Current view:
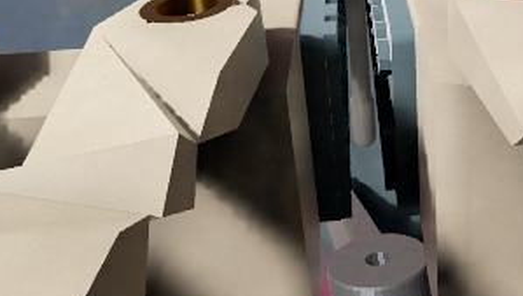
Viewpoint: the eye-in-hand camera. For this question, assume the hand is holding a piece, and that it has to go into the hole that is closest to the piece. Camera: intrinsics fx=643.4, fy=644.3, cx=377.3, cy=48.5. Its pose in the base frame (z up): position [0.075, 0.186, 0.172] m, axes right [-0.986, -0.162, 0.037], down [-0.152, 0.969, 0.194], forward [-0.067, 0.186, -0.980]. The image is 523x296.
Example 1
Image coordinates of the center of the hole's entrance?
[377, 258]
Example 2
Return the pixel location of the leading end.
[365, 141]
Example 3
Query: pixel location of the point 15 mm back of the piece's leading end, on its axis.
[360, 70]
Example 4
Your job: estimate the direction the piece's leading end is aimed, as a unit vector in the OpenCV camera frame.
[0.05, 0.89, 0.45]
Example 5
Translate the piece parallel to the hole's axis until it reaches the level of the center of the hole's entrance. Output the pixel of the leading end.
[380, 258]
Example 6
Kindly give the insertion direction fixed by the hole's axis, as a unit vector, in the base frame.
[-0.28, 0.96, 0.00]
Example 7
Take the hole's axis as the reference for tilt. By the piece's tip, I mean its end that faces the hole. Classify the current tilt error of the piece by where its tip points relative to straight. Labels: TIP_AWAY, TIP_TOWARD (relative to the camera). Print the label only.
TIP_AWAY
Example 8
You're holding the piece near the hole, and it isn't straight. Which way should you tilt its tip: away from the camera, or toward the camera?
toward
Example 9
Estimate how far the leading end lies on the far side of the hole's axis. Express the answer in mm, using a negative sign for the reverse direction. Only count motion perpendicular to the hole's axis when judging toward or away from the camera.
0
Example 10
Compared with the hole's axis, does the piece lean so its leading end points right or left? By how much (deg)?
3° left
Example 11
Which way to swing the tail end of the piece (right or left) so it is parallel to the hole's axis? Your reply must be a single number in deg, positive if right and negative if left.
-3
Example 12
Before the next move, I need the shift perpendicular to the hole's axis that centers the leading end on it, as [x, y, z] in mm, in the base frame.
[0.6, 0.2, -0.1]
